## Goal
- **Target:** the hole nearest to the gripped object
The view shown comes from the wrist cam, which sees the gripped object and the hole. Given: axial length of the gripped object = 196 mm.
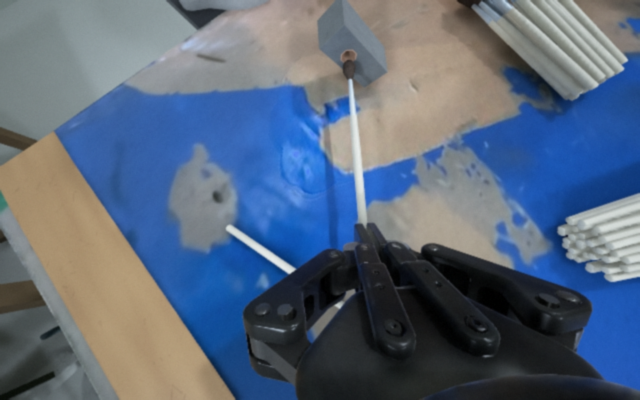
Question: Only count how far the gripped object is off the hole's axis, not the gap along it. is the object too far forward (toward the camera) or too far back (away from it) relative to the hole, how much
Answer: too far back, 3.6 mm
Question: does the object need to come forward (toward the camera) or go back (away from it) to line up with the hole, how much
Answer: forward, 3.6 mm
